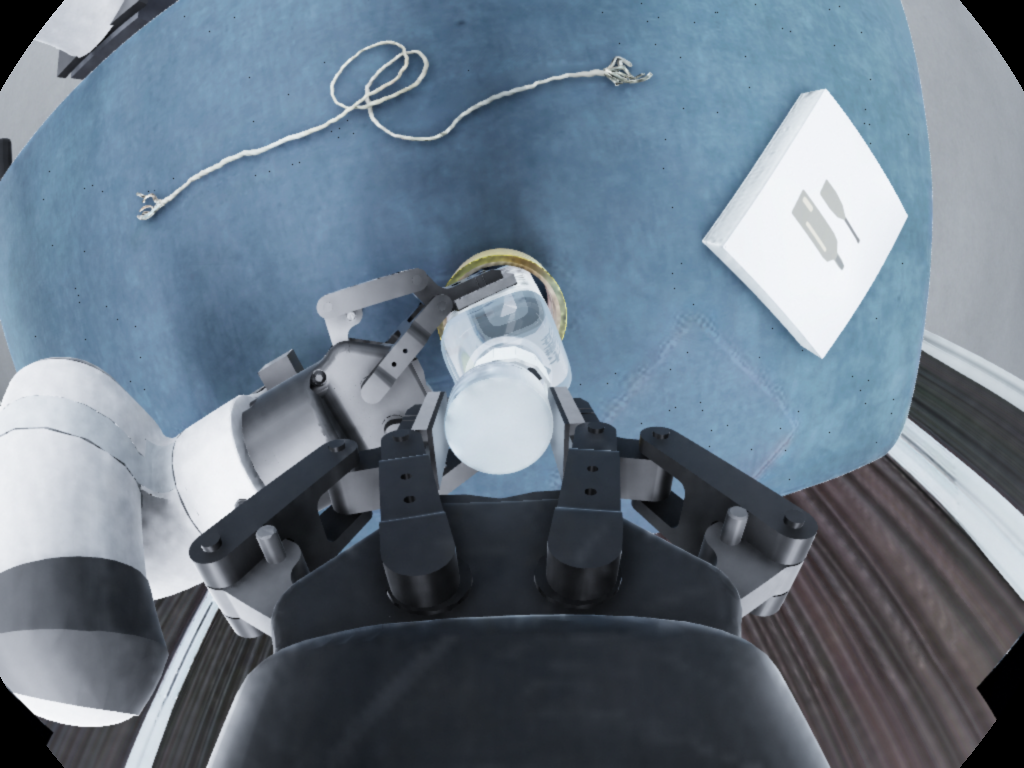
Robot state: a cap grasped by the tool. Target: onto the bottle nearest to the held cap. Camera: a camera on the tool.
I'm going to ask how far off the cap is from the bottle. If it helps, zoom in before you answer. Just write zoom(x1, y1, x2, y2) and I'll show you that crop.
zoom(410, 300, 590, 480)
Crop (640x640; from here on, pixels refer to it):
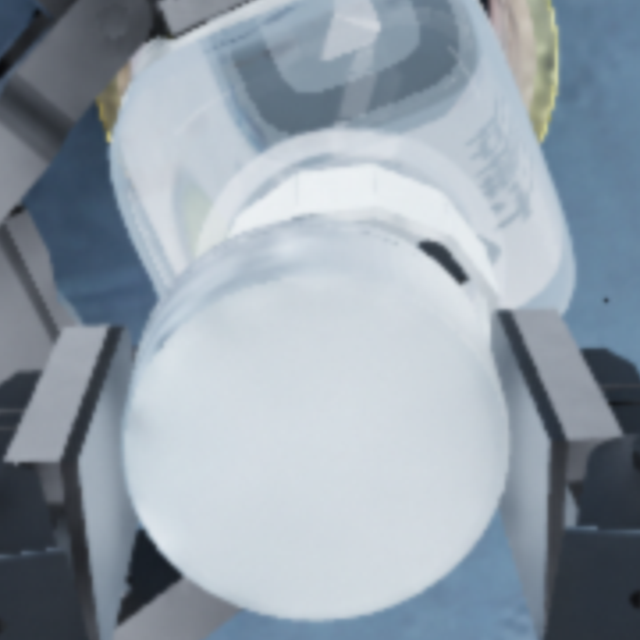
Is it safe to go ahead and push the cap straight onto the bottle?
Not yet. Tilt the cap's back end 4.4 deg further from the camera, pivoting on its leading end. Move the cap 4.7 mm to the right and 3.4 mm nearer to the camera. Then push it straight on.
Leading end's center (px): [314, 390]
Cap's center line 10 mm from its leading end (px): [314, 426]
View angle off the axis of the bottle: 25.8 deg
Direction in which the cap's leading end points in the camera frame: [-0.04, -0.33, 0.94]
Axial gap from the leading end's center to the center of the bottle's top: 3.1 mm
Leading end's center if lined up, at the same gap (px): [354, 361]
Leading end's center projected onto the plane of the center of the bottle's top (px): [314, 377]
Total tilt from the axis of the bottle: 4.4 deg
